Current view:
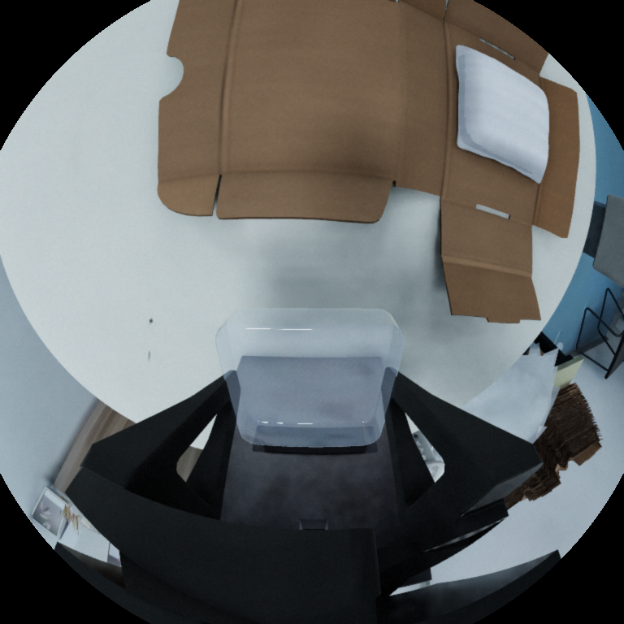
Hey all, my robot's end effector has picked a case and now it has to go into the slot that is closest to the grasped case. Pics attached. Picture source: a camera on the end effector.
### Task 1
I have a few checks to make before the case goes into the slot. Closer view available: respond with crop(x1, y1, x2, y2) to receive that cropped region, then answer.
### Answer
crop(140, 300, 380, 540)
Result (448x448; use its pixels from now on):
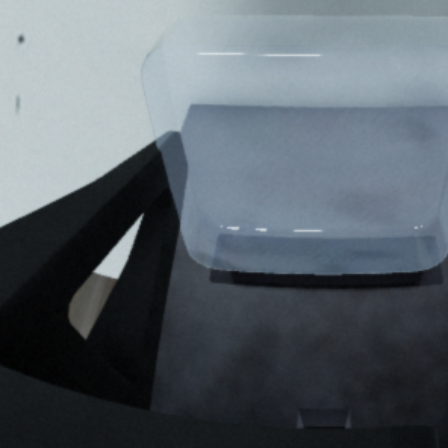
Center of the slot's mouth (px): (326, 262)
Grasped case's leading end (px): (317, 253)
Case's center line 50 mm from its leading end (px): (316, 119)
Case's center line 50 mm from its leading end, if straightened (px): (315, 134)
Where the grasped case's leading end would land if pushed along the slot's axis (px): (318, 277)
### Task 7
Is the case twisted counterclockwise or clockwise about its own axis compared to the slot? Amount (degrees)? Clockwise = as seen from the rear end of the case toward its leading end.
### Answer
Counterclockwise, 1°
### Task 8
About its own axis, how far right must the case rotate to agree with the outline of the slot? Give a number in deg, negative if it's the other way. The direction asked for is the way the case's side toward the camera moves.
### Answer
-1
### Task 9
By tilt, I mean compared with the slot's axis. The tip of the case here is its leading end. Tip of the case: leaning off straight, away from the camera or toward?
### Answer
Toward
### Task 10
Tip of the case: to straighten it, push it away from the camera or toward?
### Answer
Away
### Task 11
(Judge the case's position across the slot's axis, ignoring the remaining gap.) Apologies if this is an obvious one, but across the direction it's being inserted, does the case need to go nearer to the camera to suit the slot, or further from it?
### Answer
further
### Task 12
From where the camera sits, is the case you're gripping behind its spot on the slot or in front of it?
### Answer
In front
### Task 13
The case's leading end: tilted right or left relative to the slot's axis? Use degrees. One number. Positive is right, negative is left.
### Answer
0
